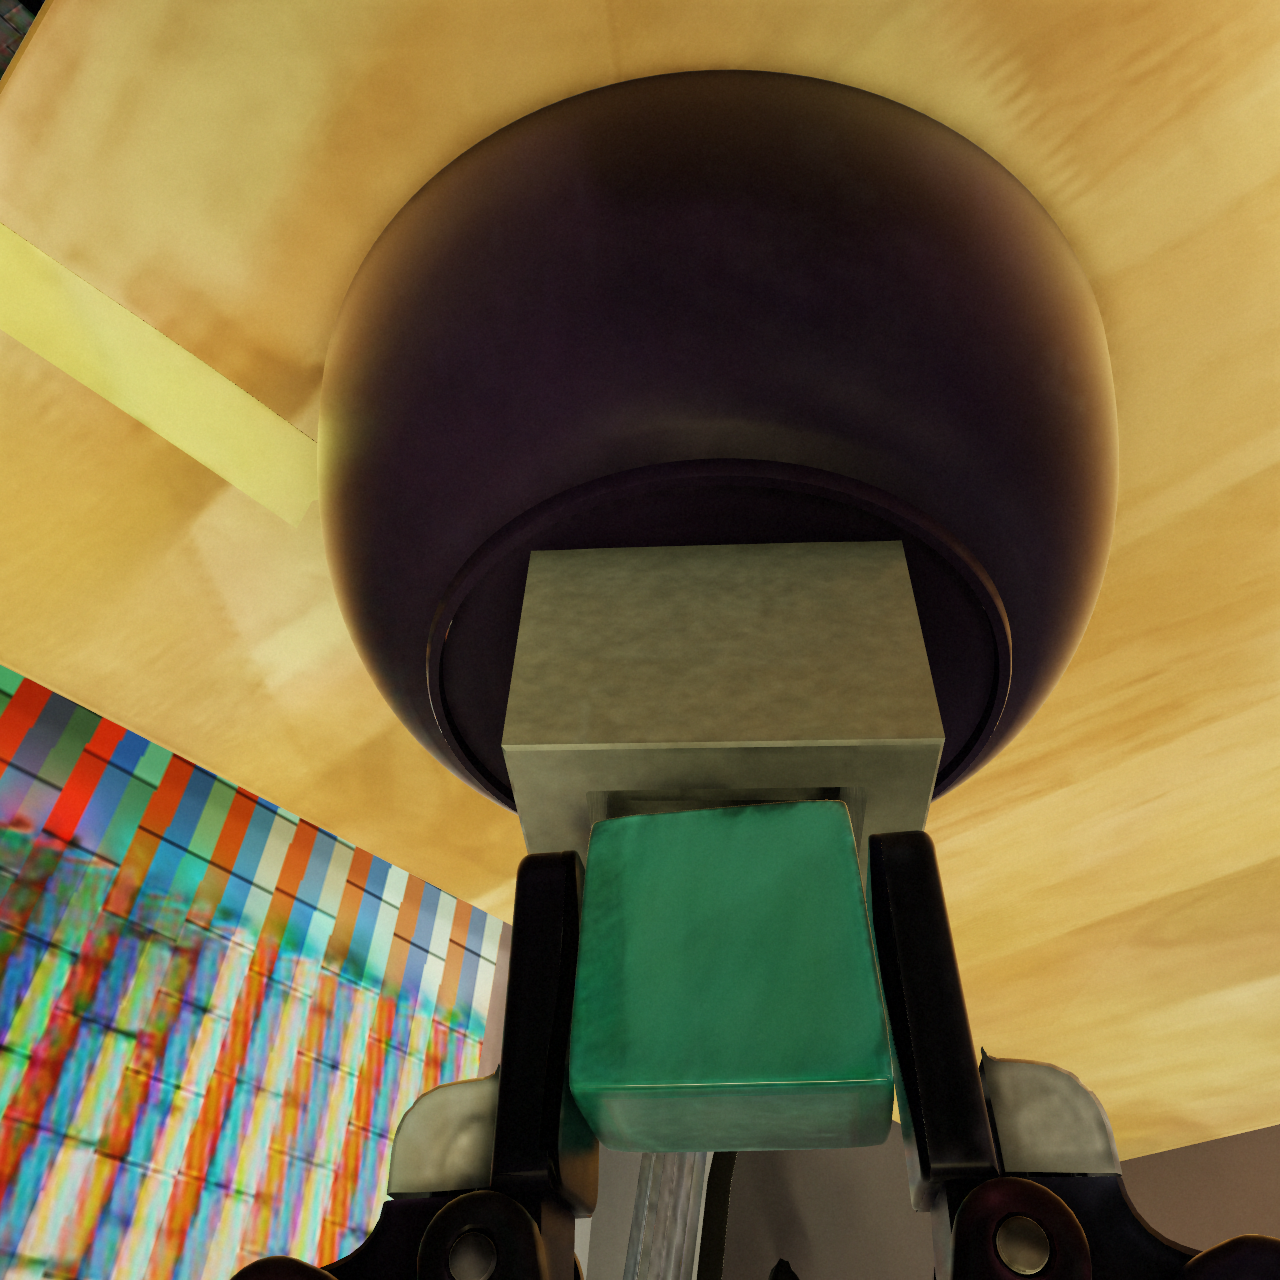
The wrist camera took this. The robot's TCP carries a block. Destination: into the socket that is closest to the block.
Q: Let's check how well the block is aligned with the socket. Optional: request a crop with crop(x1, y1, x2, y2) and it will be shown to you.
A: crop(390, 550, 1110, 1270)
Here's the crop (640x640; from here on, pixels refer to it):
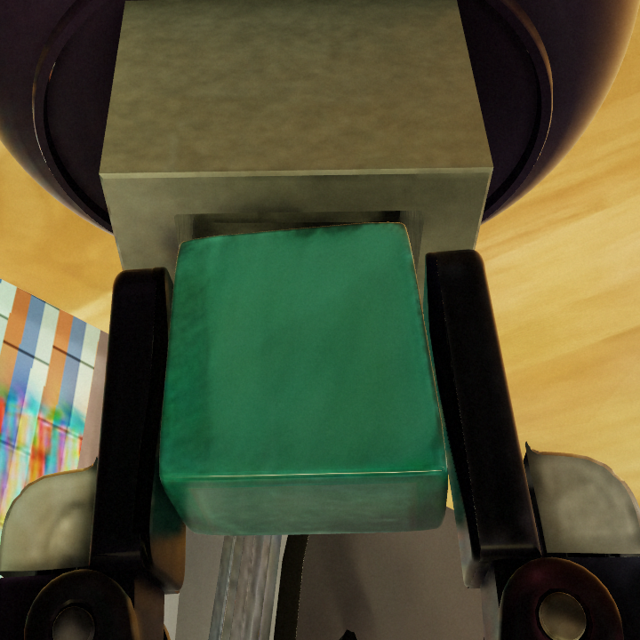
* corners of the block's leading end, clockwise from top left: [174, 232], [412, 216], [413, 303], [205, 315]
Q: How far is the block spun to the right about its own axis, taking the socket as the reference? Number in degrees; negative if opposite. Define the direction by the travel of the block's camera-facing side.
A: -6
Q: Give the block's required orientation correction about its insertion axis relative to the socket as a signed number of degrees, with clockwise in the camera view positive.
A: 6°
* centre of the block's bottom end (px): [300, 269]
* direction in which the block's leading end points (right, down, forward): [0.02, -0.76, 0.65]
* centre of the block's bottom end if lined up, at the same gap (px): [300, 321]
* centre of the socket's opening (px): [298, 267]
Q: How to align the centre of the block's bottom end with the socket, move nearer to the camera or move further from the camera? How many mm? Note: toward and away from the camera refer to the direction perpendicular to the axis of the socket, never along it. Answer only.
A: further, 14.7 mm
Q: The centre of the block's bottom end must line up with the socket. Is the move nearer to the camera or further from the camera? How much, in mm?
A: further, 14.7 mm
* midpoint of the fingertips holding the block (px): [298, 281]
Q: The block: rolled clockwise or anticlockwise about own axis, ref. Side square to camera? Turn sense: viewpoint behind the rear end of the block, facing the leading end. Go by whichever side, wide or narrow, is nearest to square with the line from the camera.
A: anticlockwise
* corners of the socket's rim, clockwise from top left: [172, 213], [426, 210], [410, 315], [189, 316]
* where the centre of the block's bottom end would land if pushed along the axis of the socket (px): [298, 214]
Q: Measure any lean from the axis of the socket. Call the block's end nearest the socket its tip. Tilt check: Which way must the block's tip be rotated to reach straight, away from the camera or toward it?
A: The tip must be rotated 3° away from the camera.
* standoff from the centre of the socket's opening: 10.0 mm
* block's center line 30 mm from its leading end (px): [307, 479]
